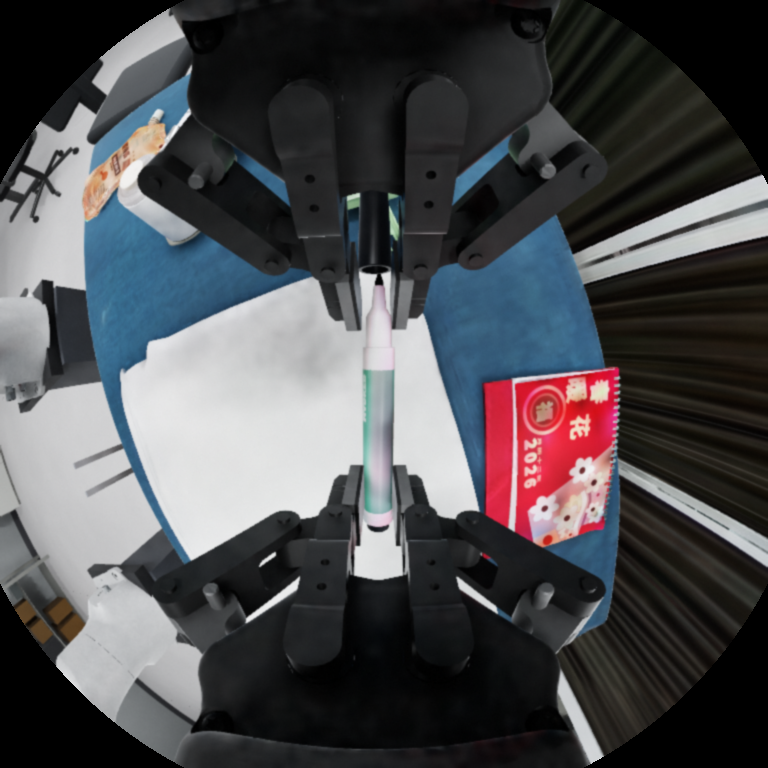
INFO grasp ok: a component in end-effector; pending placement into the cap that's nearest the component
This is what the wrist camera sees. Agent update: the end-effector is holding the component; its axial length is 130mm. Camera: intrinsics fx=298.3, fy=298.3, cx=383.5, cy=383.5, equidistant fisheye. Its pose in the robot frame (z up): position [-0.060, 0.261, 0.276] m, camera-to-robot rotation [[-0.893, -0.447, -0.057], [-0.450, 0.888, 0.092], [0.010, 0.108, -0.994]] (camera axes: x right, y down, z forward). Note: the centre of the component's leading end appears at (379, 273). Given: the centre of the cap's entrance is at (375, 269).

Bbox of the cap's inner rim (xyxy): [361, 266, 388, 273]
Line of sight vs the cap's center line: 73.1°
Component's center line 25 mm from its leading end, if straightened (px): (380, 327)
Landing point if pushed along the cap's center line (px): (379, 269)

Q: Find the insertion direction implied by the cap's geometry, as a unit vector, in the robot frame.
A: [0.47, -0.88, -0.02]

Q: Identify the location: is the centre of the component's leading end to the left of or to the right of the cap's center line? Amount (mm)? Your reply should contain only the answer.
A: 1.8 mm right

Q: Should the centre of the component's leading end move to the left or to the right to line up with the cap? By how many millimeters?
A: 1.8 mm left

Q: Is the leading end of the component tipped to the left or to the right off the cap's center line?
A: Right

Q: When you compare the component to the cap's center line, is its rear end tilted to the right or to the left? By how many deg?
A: 1.6° left

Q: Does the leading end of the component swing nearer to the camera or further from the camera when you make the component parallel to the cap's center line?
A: Further

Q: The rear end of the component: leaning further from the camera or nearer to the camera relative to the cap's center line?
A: Further

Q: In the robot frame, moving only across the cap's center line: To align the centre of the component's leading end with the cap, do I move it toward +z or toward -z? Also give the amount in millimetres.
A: 0.1 mm +z
